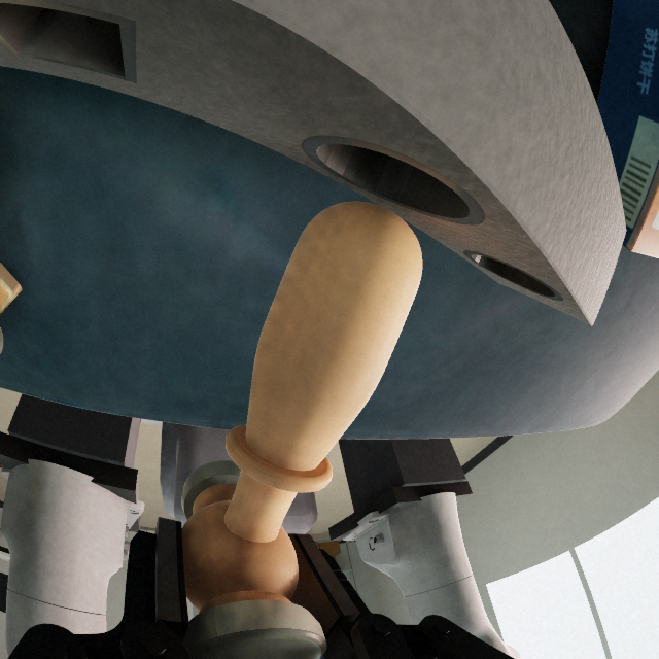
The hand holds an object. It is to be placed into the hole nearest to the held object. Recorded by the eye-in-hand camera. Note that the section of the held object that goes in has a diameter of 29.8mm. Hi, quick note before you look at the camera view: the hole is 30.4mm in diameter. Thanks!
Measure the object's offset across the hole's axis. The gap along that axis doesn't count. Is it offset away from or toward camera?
Away
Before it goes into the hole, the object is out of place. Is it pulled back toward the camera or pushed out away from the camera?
Pushed out
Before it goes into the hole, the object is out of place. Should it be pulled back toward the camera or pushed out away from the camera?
Pulled back
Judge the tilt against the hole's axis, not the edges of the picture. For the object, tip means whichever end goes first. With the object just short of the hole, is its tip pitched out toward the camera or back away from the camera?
Back away from the camera
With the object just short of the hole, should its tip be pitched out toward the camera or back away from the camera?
Out toward the camera
